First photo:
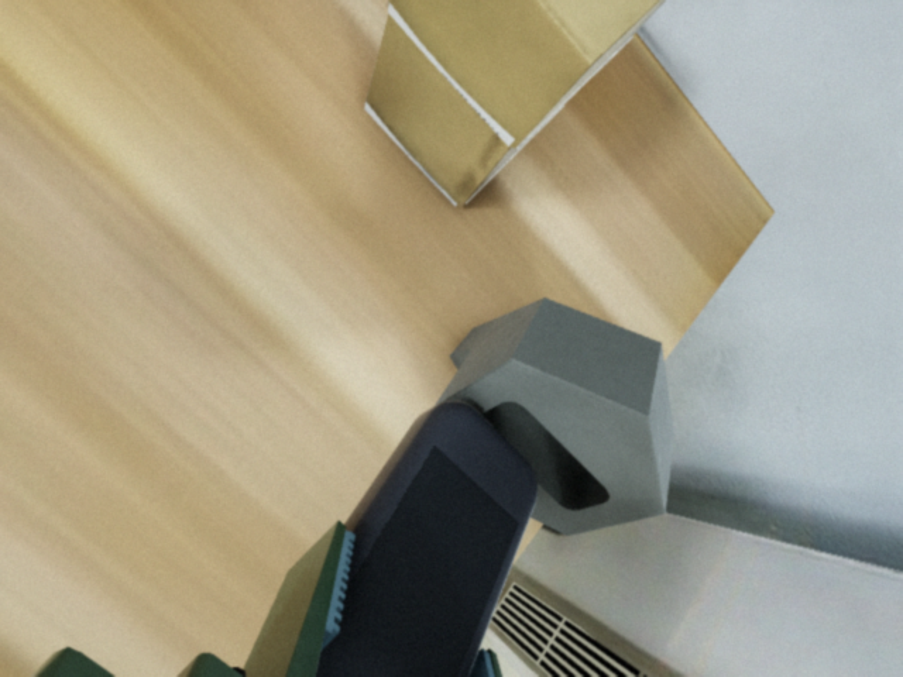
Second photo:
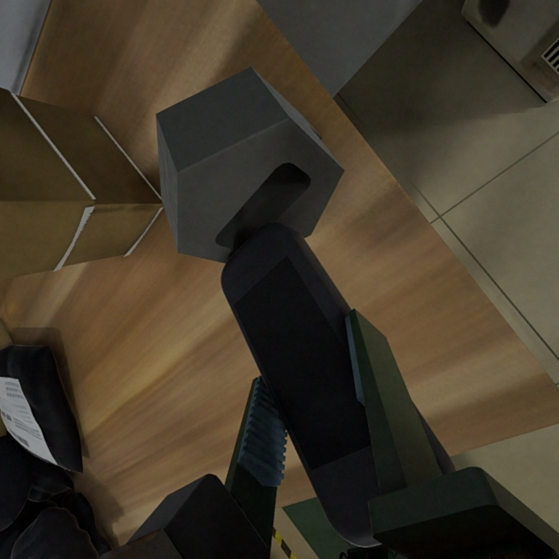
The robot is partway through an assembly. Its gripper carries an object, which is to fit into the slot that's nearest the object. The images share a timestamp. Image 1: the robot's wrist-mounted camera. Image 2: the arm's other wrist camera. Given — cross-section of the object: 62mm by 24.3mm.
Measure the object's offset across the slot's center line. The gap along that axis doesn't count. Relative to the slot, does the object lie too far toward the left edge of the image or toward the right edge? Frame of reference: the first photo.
It lies too far toward the left edge.
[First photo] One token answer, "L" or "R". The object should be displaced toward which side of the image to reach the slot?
R
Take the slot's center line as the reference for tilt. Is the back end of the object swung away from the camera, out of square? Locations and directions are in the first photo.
Yes
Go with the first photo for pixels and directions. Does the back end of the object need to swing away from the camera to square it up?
No
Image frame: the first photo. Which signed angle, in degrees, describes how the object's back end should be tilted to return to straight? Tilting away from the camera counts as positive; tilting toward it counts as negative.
-4°
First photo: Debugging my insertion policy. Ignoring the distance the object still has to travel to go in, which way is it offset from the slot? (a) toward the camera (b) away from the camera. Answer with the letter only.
a
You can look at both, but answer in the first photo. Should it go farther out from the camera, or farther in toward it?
Farther out from the camera, 2 mm.
